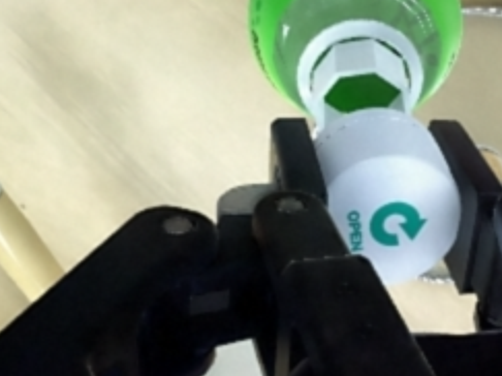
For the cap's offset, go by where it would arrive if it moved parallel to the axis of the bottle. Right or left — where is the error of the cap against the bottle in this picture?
Right
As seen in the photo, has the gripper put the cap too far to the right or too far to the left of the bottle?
It has put it too far to the right.
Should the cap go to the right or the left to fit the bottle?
It should go to the left.
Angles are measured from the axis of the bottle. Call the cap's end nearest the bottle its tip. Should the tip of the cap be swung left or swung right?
It should be swung right.
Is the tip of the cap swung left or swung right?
It's swung left.
